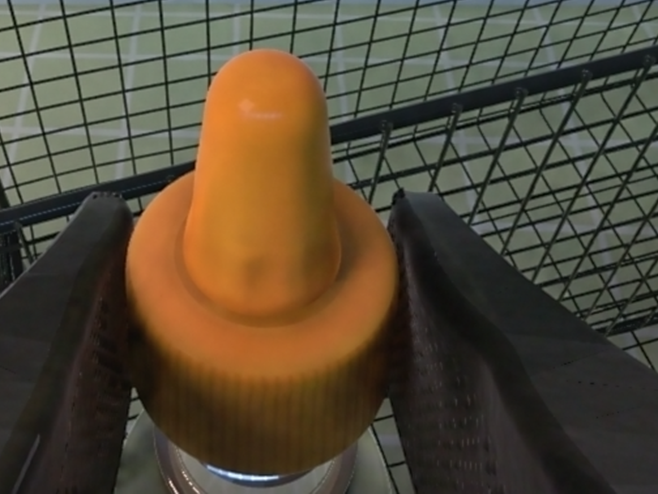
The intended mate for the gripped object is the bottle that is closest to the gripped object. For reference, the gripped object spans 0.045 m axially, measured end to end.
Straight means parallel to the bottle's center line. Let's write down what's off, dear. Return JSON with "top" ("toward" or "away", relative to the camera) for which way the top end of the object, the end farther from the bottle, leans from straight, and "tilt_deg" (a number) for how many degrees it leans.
{"top": "away", "tilt_deg": 13}
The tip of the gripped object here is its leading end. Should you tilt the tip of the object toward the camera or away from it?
away
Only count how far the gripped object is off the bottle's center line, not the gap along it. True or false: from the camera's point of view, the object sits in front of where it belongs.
True
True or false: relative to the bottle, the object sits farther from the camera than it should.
False
